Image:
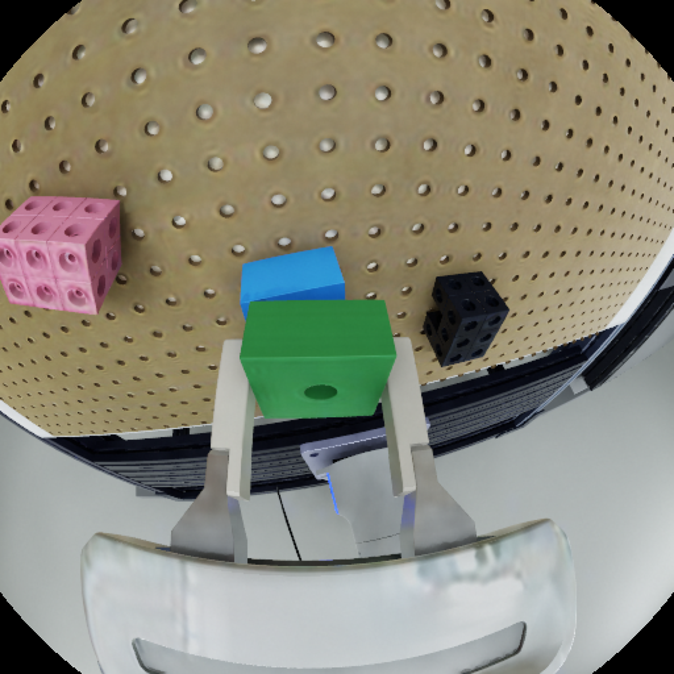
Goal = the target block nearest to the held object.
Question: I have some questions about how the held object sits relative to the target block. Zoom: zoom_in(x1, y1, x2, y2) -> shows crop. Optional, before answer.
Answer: zoom_in(170, 200, 410, 440)
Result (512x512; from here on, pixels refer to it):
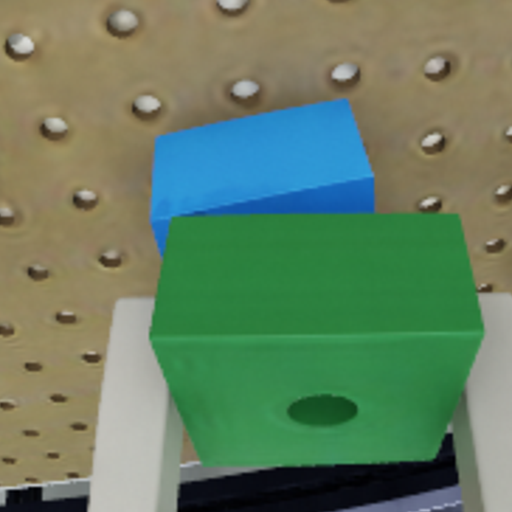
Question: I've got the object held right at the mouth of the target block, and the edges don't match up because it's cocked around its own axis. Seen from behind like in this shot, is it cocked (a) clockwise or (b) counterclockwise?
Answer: a
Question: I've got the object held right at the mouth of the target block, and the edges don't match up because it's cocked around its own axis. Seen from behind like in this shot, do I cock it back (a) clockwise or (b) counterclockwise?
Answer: b
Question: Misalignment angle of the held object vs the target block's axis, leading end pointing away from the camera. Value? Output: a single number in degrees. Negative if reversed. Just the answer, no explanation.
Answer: 0
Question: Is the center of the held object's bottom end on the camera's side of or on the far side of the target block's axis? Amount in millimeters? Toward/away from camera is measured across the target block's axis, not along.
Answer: Camera's side, 3 mm
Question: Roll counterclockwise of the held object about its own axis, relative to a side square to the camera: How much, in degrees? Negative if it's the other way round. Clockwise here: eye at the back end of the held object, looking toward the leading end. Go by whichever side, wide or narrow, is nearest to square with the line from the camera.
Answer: 0
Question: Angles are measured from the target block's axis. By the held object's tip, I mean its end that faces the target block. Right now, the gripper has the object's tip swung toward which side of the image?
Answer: Right
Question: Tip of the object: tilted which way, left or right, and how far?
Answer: 8° to the right
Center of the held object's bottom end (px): [315, 300]
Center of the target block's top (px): [273, 287]
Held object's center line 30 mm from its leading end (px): [317, 410]
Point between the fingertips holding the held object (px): [315, 323]
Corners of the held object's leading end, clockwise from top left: [169, 215], [459, 211], [423, 362], [209, 366]
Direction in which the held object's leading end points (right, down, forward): [-0.05, -0.79, 0.61]
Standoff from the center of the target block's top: 8 mm
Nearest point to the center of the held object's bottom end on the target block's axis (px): [276, 313]
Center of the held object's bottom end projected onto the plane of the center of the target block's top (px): [310, 274]
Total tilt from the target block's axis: 8°
